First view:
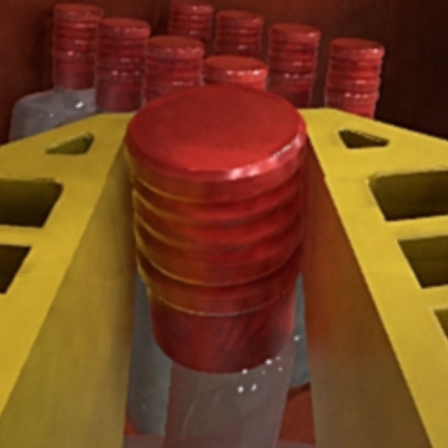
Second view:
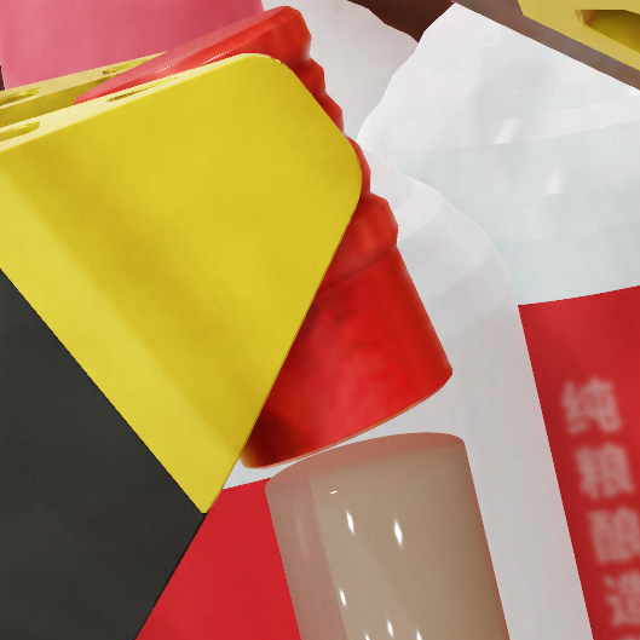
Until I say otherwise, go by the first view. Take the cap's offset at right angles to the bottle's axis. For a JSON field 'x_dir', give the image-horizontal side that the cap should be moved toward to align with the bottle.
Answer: right
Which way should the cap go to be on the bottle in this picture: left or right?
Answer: right
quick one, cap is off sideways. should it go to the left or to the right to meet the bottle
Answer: to the right
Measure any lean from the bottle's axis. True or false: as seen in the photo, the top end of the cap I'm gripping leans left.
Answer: True
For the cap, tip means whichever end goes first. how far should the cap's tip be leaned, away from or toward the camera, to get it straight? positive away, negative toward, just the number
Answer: -12°
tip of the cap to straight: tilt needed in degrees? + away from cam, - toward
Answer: -12°
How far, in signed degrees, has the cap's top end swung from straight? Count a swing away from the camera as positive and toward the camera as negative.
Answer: -12°
